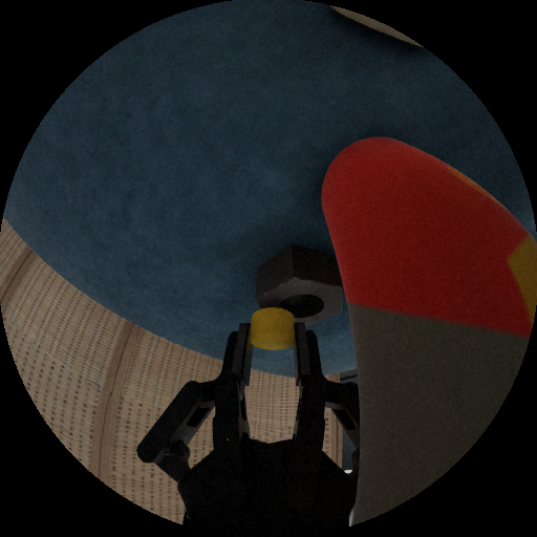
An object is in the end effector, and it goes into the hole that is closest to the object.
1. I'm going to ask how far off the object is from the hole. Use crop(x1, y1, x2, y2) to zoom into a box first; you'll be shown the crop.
crop(180, 210, 370, 400)
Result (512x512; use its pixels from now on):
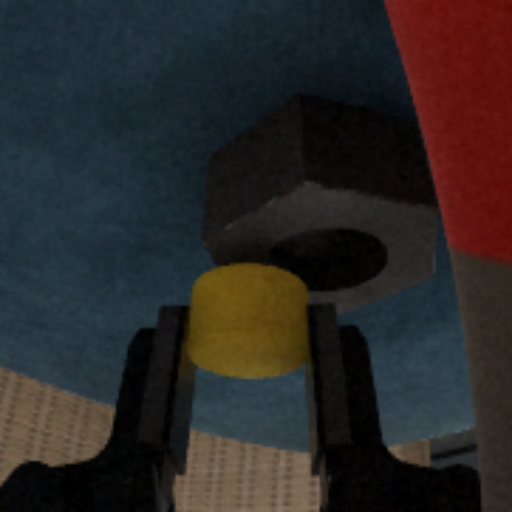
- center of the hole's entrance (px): (327, 263)
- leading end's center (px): (250, 293)
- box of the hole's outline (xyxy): [265, 227, 388, 291]
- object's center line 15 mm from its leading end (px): (248, 346)
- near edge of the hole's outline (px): (330, 227)
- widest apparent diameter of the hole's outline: 124 px
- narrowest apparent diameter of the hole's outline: 63 px
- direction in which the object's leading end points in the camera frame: [0.05, -0.72, 0.69]
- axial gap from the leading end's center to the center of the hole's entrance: 5.5 mm
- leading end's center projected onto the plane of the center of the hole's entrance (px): (250, 274)
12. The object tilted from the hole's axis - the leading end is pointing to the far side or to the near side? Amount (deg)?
far side, 1°
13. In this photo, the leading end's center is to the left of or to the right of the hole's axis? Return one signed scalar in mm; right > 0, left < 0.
-19.6
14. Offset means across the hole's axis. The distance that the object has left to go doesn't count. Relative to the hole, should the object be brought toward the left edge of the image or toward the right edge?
It should be brought toward the right edge.
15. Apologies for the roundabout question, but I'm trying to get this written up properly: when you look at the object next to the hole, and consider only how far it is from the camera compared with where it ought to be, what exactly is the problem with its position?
It's too far from the camera
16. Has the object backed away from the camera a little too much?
Yes
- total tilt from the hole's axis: 1°
